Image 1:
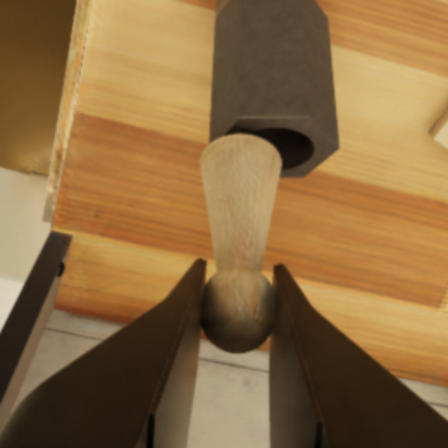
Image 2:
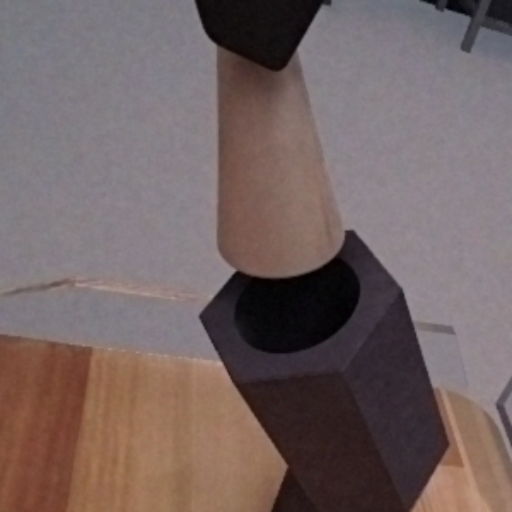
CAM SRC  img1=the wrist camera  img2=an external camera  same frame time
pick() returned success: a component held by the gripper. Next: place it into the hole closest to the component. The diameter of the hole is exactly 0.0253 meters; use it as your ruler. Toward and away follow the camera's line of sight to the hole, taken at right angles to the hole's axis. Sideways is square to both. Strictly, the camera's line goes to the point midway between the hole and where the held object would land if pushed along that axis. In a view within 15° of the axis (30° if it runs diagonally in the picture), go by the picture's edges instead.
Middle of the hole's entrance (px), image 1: (274, 150)
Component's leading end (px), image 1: (241, 162)
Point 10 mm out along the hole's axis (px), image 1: (274, 178)
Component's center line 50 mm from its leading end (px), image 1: (238, 306)
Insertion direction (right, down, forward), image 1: [-0.01, -0.83, 0.56]
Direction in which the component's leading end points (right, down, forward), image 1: [-0.02, -0.67, 0.74]
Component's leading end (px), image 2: (281, 239)
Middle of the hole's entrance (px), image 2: (296, 301)
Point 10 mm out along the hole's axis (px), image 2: (278, 264)
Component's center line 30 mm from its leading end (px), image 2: (261, 88)
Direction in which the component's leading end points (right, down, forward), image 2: [0.02, 0.65, 0.76]
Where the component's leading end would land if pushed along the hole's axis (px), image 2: (292, 262)
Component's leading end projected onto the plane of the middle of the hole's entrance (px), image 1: (241, 144)

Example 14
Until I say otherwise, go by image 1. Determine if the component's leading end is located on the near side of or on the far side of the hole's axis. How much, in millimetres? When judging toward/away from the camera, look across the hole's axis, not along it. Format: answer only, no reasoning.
Near side, 3.4 mm

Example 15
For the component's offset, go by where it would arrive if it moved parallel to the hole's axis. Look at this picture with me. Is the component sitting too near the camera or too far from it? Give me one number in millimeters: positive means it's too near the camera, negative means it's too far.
+3.4 mm

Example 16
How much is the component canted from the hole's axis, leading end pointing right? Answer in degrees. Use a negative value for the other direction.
0

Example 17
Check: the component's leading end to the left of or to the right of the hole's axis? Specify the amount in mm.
Left, 10.3 mm

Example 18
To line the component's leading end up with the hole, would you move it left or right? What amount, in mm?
Right, 10.3 mm

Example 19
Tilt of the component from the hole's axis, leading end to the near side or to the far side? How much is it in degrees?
Far side, 14 degrees

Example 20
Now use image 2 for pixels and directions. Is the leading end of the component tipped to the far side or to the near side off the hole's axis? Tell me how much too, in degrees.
Near side, 1 degree
